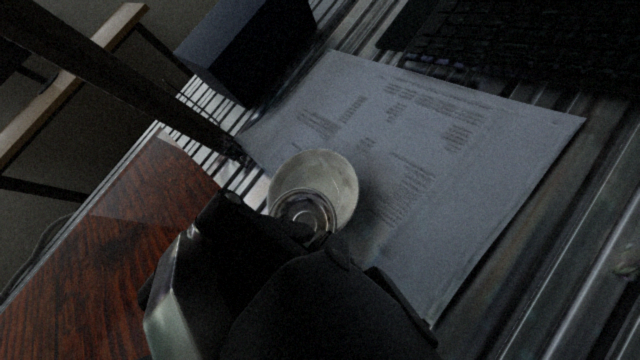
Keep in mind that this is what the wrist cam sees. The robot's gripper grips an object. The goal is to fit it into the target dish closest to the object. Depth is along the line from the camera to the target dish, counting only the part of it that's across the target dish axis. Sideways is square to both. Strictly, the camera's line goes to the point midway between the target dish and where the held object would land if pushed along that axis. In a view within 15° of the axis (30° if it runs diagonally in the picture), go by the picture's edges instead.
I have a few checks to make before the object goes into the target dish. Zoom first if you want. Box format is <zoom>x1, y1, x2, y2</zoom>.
<zoom>210, 50, 520, 360</zoom>
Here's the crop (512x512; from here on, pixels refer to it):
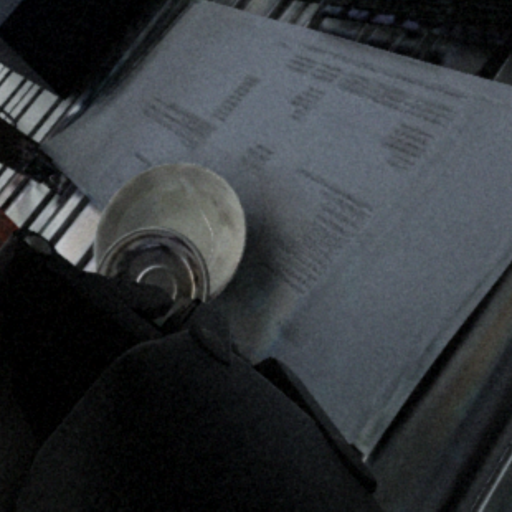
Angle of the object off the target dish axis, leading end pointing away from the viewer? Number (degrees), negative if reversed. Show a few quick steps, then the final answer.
If it were straight, the object would be seen about 27° from end-on
It's seen about 22° from end-on
Its rear end leans 27 - 22 = 5° toward the viewer, so its leading end points away from the viewer
=> 5
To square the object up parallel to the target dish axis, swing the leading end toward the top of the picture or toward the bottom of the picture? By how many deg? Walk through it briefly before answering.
Leading end at x=157, y=289
10 mm back along its center line: x=151, y=287
If it were straight, that would be at x=149, y=286
The difference has a component of 0.2 px toward the bottom of the picture
At about 1.95 px/mm, that's 0.2 / 1.95 = 0.1 mm
Its rear end leans asin(0.1 / 10) = 1° that way, so its leading end points toward the top of the picture
=> 1 deg down
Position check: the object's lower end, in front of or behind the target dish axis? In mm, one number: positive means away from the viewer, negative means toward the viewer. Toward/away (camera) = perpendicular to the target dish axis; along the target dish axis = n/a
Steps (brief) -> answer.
Leading end at x=157, y=289, target dish at x=163, y=233
Gap along the axis ≈ 4.2 mm
Pushed straight in, it lands at x=160, y=290
Its miss has a component of 26.4 px toward the viewer
Scale that way ≈ 1.49 px/mm
Offset = 26.4 / 1.49 = 17.7 mm
=> -17.7
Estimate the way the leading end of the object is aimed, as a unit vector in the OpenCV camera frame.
[0.29, 0.32, 0.90]
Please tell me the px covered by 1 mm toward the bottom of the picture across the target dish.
1.6
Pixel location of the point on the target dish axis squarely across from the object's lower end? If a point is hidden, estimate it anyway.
x=160, y=231
